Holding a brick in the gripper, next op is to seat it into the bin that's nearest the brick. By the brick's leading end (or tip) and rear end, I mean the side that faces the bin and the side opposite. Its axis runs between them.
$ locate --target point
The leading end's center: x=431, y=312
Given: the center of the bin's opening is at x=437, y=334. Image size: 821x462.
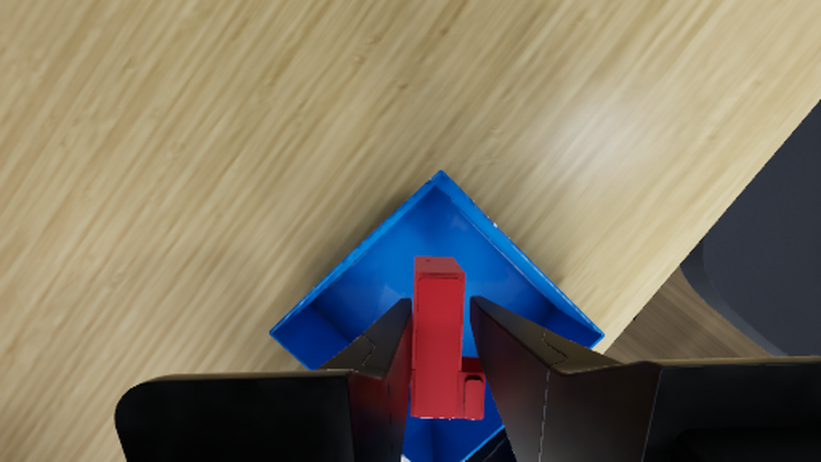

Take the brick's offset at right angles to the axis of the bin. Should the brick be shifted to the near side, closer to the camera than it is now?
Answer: No
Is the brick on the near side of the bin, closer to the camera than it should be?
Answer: Yes
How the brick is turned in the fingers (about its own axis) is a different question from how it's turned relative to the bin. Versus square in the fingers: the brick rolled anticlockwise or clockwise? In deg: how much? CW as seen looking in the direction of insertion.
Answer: Clockwise, 3°
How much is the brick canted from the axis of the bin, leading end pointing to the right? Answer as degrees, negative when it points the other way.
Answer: 1
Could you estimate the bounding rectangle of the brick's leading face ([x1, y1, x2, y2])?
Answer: [411, 255, 453, 367]
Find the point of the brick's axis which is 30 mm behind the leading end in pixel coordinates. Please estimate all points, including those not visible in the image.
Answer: x=437, y=348
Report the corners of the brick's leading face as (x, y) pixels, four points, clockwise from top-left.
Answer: x=414, y=255, x=453, y=257, x=448, y=367, x=411, y=366
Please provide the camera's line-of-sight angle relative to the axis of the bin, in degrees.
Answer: 25°
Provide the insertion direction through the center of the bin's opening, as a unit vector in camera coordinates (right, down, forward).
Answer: [0.00, -0.07, 1.00]
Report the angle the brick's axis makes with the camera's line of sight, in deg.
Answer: 21°
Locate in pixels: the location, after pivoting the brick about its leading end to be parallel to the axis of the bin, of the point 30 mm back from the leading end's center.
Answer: x=438, y=347
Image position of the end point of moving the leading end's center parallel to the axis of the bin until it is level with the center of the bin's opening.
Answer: x=430, y=304
